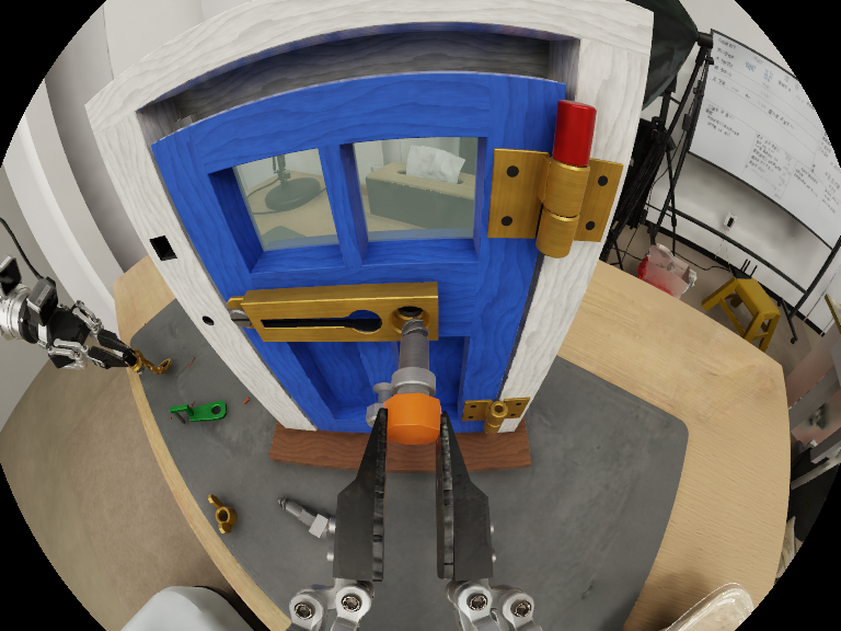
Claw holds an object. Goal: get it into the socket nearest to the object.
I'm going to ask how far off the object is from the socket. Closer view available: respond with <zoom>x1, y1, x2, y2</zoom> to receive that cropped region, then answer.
<zoom>360, 270, 510, 420</zoom>
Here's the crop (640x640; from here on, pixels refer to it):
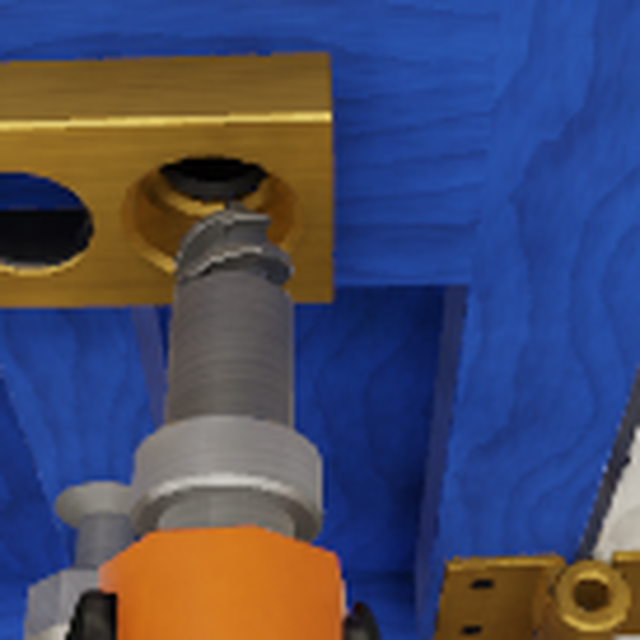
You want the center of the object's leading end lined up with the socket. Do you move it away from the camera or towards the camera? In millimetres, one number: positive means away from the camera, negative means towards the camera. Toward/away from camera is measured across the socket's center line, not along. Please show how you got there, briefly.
Leading end at x=235, y=206, socket at x=212, y=217
Gap along the axis ≈ 0.4 mm
Pushed straight in, it lands at x=235, y=203
Its miss has a component of 15.5 px towards the camera
Scale that way ≈ 6.28 px/mm
Offset = 15.5 / 6.28 = 2.5 mm
So: 2.5
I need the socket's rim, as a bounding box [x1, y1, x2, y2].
[129, 160, 294, 269]
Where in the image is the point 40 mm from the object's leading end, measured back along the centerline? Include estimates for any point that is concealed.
x=225, y=546
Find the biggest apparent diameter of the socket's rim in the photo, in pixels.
165 px
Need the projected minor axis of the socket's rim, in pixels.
109 px
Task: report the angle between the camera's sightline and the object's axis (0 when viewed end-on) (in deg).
48 degrees
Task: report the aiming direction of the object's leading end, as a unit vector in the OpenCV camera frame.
[0.01, -0.74, 0.68]
